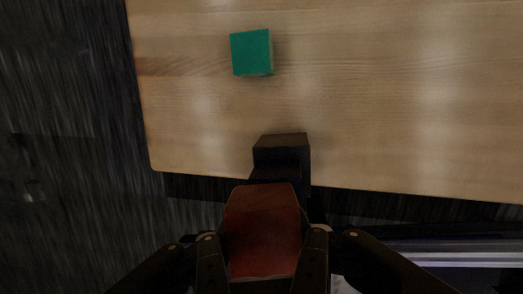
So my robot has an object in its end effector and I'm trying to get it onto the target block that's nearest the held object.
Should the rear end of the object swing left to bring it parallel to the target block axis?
Yes

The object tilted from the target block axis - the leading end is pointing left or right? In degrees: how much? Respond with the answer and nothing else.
7° left

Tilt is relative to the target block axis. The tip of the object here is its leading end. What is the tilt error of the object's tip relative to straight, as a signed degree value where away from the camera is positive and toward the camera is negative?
+9°

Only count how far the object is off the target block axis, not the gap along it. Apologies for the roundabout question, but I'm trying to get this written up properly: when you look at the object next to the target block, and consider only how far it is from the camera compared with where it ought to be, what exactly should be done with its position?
Move it closer to the camera

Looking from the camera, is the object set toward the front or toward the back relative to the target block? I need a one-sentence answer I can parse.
It is set toward the back.

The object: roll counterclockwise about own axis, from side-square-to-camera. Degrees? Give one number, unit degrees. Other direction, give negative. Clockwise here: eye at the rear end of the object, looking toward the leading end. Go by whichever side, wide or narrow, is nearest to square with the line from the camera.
5
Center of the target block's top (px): [275, 202]
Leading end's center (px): [264, 210]
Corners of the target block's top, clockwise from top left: [247, 178], [301, 178], [302, 225], [252, 223]
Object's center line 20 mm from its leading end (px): [264, 222]
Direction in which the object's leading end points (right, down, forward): [0.02, -0.15, 0.99]
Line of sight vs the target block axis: 33°
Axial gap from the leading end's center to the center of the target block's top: 9 mm
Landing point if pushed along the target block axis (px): [266, 204]
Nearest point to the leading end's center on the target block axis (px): [274, 208]
